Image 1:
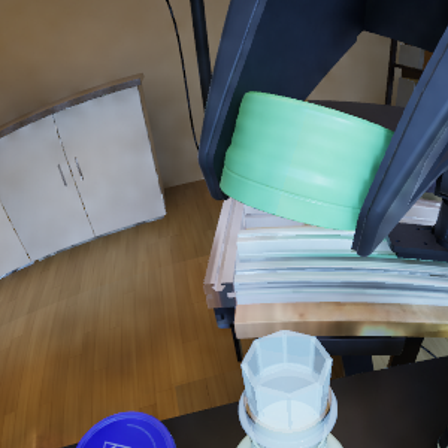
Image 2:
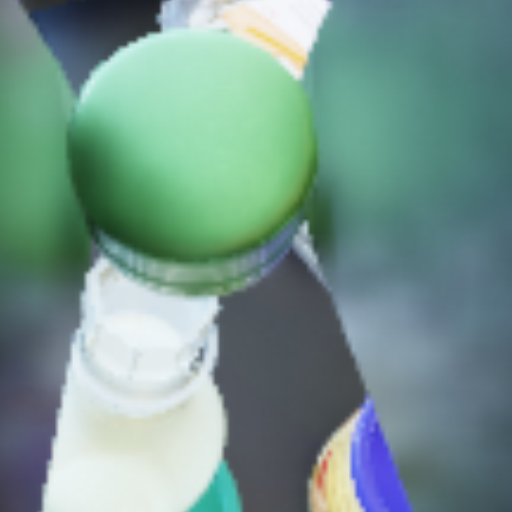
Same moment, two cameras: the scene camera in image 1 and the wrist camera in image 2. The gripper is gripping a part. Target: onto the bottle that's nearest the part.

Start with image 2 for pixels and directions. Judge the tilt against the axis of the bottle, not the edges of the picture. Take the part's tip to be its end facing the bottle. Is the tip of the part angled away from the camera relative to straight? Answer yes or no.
yes
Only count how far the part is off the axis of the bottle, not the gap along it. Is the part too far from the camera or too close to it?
Too close to the camera, by 5 mm.
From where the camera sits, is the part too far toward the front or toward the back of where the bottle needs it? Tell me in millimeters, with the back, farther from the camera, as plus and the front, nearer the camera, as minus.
-5 mm
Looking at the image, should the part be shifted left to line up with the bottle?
Yes
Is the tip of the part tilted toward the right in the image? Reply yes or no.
yes
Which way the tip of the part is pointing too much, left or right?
It points too much to the right.
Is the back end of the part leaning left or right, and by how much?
Left, 5°
